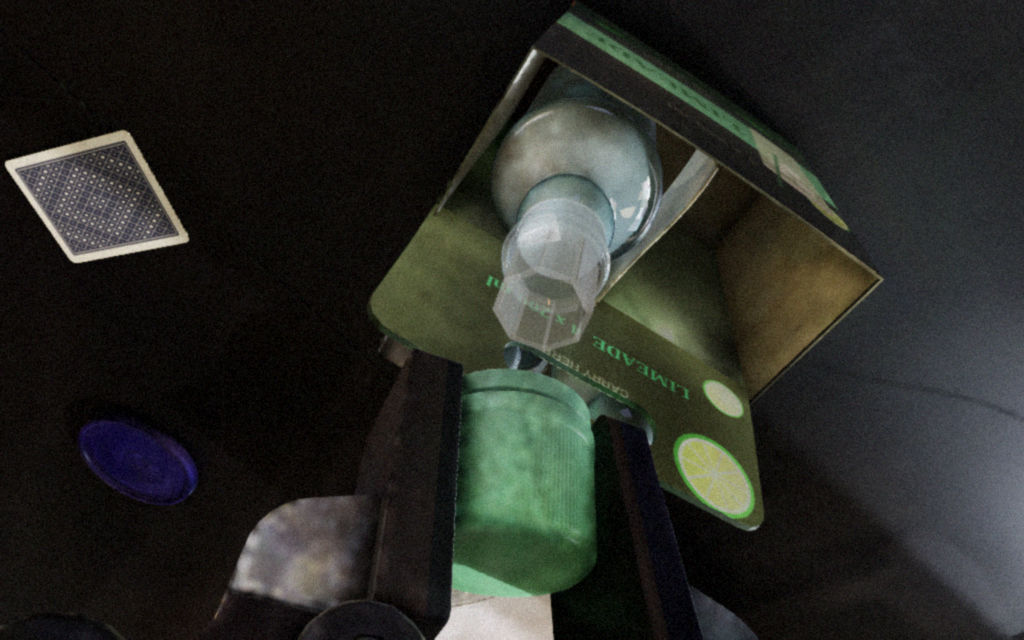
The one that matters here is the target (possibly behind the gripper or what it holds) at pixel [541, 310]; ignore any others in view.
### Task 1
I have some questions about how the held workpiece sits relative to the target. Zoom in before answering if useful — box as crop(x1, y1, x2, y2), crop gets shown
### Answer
crop(200, 100, 740, 640)
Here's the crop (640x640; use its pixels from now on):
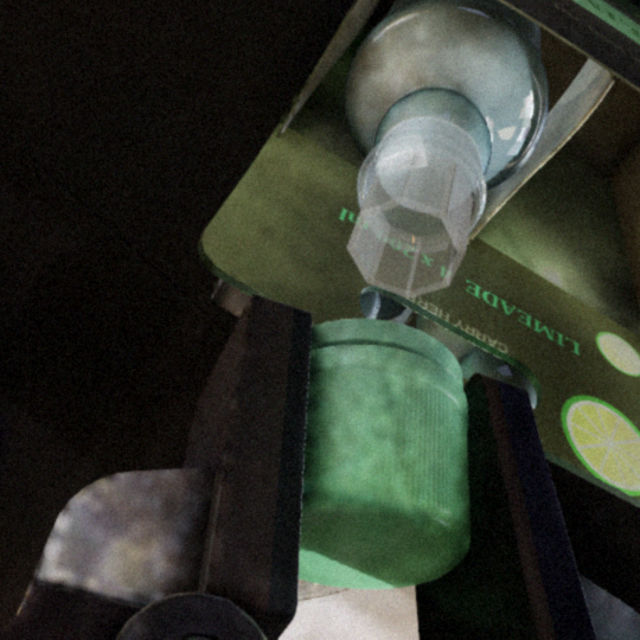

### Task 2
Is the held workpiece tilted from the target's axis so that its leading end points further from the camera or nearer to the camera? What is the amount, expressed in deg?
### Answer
10 deg nearer

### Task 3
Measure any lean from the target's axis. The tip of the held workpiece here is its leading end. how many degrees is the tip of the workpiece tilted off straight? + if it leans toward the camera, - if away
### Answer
+10°

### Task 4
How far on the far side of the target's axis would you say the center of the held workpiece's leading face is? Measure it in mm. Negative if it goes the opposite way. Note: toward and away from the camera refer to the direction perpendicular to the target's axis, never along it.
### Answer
-2.0

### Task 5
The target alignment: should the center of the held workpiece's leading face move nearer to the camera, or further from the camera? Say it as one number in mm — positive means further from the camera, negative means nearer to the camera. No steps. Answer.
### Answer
+2.0

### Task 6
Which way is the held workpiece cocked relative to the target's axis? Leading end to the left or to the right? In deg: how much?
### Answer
10 deg left

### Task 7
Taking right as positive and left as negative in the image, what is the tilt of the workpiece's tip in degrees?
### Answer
-10°

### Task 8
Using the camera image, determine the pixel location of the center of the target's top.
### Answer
[404, 249]

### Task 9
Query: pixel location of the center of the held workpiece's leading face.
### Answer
[366, 378]

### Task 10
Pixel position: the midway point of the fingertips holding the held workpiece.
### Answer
[361, 391]

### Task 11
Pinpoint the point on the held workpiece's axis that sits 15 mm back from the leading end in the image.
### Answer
[359, 485]

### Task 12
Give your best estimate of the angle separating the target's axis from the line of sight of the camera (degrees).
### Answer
33

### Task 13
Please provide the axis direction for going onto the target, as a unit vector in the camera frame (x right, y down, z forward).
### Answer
[0.18, -0.55, 0.82]

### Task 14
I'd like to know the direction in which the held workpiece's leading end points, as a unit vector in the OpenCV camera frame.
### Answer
[0.05, -0.72, 0.70]

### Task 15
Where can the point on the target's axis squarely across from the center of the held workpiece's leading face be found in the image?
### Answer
[367, 389]

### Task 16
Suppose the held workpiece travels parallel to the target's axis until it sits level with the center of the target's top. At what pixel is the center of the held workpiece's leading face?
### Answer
[404, 239]

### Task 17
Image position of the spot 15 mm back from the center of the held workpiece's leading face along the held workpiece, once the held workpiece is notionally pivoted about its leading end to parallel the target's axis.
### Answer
[342, 468]
